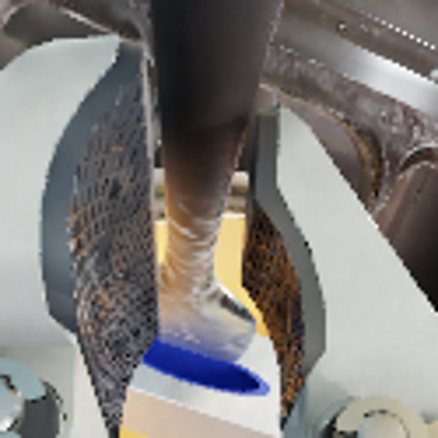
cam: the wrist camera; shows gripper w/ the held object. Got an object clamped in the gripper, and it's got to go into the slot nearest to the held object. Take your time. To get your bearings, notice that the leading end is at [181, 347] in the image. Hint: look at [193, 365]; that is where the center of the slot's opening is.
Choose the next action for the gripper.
Tilt the object's tail end 8 degrees away from the camera, pivoting on its leading end. Move the object 5.0 mm right and 4.4 mm toward the camera. Then slide it straight in.

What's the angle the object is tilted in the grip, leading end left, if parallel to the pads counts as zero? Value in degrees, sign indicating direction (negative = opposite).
2
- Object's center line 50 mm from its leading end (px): [185, 303]
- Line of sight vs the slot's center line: 21 degrees

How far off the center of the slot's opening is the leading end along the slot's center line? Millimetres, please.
Unclear from this far: probably 0 to 12 mm. A closer look would settle it.
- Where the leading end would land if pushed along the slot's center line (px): [181, 349]
